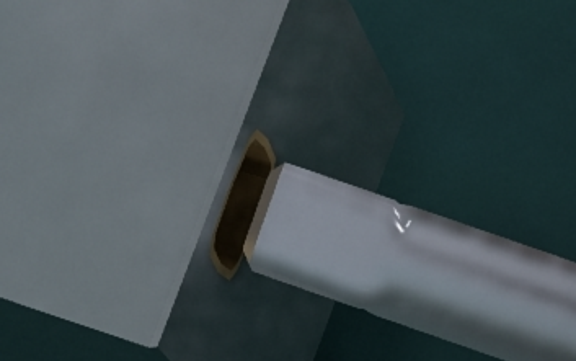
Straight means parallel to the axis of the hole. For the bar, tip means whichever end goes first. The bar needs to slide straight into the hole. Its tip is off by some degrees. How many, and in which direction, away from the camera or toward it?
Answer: 10.9 degrees, toward the camera.
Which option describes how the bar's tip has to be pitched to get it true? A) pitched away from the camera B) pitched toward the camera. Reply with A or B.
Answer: A
